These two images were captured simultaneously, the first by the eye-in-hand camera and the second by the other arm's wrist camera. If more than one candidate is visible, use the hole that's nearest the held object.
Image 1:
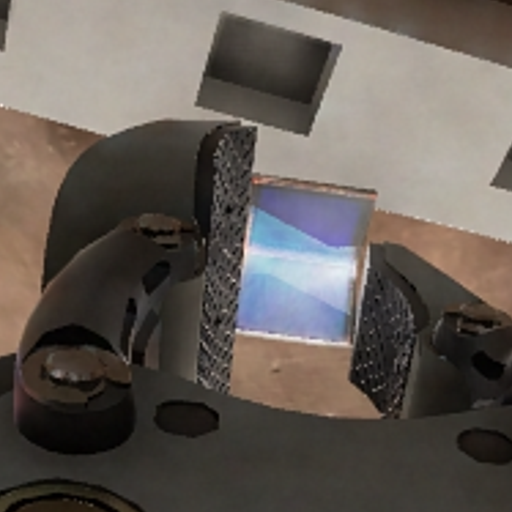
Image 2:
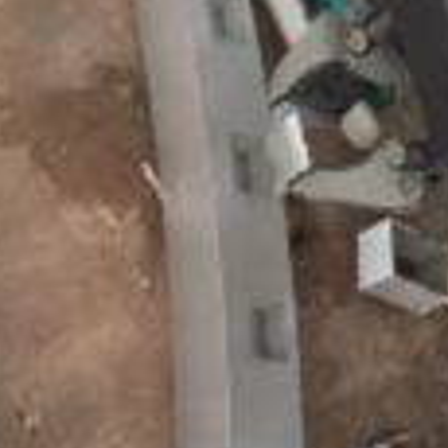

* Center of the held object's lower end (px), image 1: x=306, y=222
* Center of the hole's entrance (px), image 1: x=266, y=76
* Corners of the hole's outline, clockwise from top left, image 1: x=221, y=10, x=342, y=45, x=308, y=137, x=194, y=105
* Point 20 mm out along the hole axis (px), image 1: x=257, y=135
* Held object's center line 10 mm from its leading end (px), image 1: x=303, y=264
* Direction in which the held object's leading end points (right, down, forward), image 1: [0.06, -0.58, 0.81]
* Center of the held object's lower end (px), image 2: x=285, y=163
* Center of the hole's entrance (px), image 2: x=251, y=164
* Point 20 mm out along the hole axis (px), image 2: x=283, y=143
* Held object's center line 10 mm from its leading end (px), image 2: x=302, y=152
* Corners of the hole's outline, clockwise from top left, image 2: x=227, y=130, x=265, y=139, x=273, y=197, x=235, y=189
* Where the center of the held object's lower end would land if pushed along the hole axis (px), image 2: x=238, y=190
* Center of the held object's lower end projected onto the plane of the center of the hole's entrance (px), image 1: x=311, y=131
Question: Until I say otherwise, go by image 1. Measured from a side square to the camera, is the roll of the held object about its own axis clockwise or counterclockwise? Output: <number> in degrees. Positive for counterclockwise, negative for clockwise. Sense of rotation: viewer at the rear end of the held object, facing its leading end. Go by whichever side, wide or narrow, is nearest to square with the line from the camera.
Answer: -6
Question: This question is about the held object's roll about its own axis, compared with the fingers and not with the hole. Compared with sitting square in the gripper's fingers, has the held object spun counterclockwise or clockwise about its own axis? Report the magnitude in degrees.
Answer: 2° clockwise
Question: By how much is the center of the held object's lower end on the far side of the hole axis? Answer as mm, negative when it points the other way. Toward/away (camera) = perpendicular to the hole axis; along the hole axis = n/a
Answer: 11.8
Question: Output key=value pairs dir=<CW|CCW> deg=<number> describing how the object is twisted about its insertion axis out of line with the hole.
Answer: dir=CCW deg=8
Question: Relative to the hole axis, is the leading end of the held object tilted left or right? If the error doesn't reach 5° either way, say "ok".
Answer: ok
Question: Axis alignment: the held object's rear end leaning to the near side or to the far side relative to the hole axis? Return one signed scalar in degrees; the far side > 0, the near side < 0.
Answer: 4
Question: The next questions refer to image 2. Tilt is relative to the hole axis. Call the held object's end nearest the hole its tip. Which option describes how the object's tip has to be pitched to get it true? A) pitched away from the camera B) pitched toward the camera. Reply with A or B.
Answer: B
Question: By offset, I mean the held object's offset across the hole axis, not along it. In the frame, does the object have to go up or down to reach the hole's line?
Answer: It has to go up in the frame.
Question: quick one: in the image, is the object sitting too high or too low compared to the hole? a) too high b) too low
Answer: b
